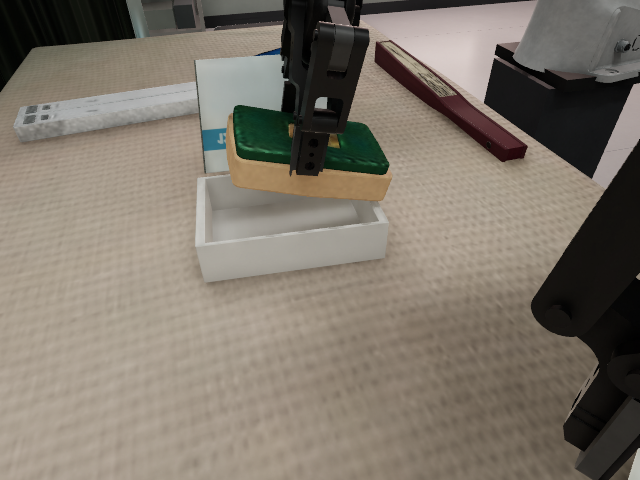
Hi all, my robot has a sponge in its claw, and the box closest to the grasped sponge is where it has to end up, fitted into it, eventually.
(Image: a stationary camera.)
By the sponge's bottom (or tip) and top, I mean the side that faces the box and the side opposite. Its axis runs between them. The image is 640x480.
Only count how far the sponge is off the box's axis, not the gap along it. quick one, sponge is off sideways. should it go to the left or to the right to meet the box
to the left

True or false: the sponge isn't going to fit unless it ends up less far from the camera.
True

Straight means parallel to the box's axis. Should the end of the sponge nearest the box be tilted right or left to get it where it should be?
right

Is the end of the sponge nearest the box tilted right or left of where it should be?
left
